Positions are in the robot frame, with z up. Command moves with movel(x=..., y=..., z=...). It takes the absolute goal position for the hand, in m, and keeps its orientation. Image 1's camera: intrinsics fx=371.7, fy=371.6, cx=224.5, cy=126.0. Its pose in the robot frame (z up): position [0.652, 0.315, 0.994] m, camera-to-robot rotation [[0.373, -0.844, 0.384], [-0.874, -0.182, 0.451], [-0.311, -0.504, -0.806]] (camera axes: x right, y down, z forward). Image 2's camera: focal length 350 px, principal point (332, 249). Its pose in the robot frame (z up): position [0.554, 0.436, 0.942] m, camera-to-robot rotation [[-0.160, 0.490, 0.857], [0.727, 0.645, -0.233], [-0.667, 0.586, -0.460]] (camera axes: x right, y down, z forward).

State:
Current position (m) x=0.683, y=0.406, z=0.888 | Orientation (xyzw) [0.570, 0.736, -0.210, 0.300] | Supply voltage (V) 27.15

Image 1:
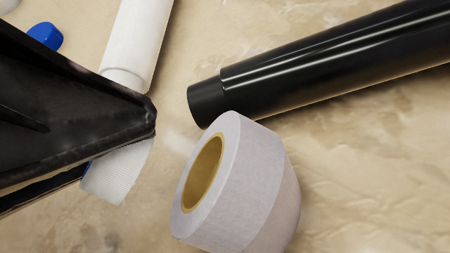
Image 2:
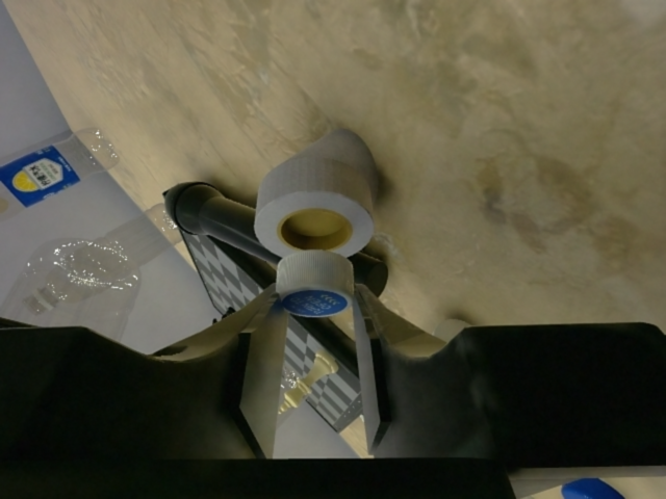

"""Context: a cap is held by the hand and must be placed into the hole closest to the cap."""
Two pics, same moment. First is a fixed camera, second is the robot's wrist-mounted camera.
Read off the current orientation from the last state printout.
[0.570, 0.736, -0.210, 0.300]
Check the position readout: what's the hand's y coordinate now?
0.406
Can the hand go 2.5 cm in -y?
movel(x=0.683, y=0.381, z=0.888)
